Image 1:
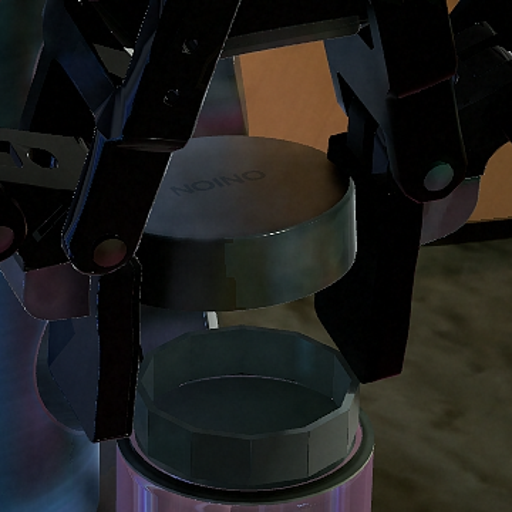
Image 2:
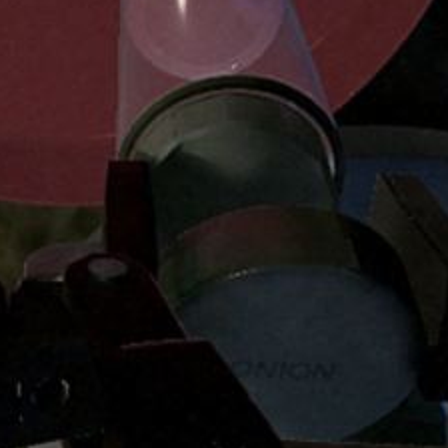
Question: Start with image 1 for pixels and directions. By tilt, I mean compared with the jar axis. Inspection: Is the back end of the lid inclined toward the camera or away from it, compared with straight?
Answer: The back end is inclined 4° away from the camera.

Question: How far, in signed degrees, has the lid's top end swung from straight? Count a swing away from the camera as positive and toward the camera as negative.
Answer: +4°

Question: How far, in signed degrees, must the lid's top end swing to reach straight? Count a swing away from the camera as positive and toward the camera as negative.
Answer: -4°

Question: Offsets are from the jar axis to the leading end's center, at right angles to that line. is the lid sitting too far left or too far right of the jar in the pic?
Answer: too far left

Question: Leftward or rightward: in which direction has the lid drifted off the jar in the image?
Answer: Leftward

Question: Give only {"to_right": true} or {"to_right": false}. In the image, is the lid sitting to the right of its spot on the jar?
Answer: {"to_right": false}

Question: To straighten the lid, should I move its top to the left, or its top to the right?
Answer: Top to the right

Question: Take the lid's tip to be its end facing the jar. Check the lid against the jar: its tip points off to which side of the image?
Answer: Right

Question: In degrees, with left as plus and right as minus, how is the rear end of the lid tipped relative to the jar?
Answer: +4°
